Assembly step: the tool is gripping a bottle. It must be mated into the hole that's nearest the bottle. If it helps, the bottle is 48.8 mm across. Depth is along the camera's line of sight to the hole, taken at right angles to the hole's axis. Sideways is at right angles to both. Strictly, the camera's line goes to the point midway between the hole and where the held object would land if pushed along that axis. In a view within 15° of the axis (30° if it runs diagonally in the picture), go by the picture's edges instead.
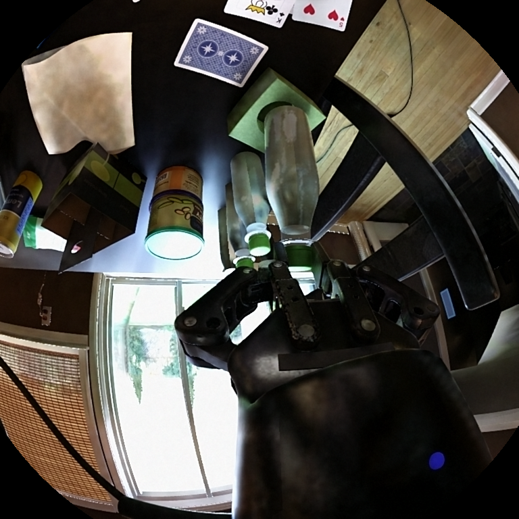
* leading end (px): (286, 121)
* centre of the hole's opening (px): (278, 120)
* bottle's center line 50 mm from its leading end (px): (290, 154)
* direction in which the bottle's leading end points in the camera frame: [0.00, -0.98, 0.20]
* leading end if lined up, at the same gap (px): (280, 123)
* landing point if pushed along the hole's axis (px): (285, 118)
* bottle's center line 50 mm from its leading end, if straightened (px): (298, 146)

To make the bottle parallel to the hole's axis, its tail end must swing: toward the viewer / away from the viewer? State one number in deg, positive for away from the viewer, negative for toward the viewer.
-8

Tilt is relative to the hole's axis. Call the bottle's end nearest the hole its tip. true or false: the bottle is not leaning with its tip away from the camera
true

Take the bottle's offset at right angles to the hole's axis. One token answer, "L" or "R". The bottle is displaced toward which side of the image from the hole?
R

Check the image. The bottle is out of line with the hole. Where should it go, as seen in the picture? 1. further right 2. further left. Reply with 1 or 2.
2
